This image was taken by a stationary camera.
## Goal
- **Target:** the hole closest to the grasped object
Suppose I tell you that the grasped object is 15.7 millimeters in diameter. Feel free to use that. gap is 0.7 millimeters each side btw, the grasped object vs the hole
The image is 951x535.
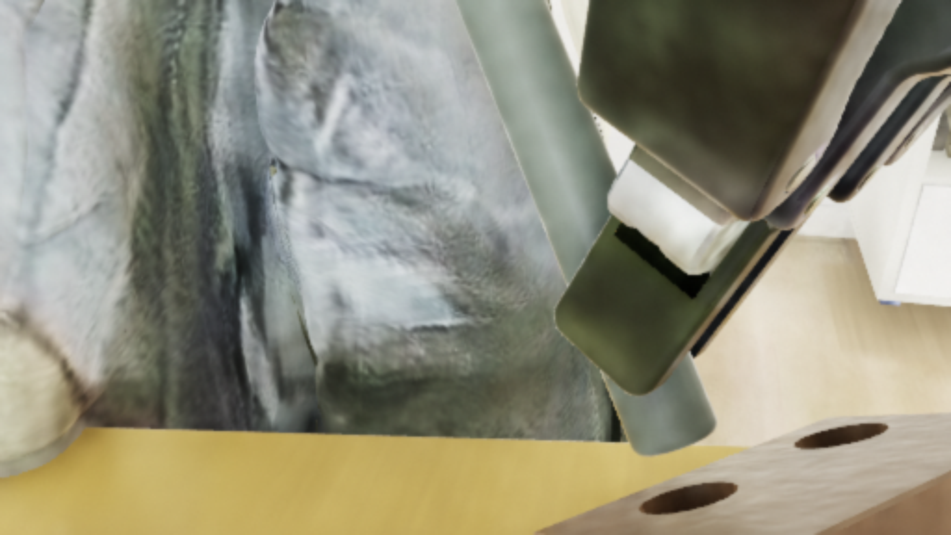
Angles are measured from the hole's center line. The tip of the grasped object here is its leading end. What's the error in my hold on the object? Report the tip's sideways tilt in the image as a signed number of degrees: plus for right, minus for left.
5°
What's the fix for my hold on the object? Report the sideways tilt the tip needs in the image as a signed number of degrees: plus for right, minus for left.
-5°
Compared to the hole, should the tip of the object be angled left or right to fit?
Left.
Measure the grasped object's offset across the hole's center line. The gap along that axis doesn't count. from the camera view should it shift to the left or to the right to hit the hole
to the left
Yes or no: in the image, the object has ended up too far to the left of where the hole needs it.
No
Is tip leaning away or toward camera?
away
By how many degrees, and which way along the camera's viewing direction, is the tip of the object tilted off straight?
2° away from the camera
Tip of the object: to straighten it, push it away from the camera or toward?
Toward
